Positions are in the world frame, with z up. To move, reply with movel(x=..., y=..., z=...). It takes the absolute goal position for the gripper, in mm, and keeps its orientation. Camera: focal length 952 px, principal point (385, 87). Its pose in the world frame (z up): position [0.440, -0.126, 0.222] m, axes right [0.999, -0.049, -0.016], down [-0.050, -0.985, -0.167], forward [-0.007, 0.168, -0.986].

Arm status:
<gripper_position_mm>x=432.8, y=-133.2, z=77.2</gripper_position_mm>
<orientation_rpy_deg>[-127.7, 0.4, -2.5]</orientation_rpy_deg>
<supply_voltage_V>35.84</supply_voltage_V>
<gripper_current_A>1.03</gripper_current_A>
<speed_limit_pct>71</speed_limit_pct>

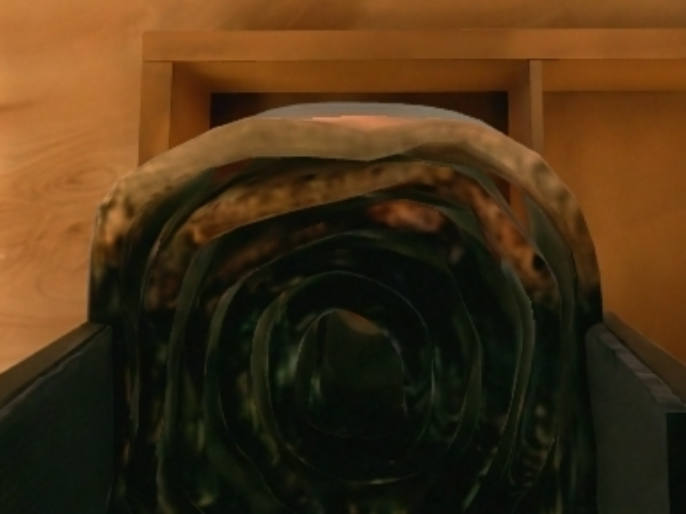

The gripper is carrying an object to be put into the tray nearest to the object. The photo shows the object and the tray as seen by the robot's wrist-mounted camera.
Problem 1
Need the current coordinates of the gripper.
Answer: x=432.8, y=-133.2, z=77.2

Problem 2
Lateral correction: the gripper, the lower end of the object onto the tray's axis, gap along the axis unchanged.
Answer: movel(x=428.7, y=-122.3, z=77.2)

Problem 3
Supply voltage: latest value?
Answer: 35.84 V

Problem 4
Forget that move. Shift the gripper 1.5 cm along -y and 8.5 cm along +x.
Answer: movel(x=517.8, y=-148.2, z=77.2)
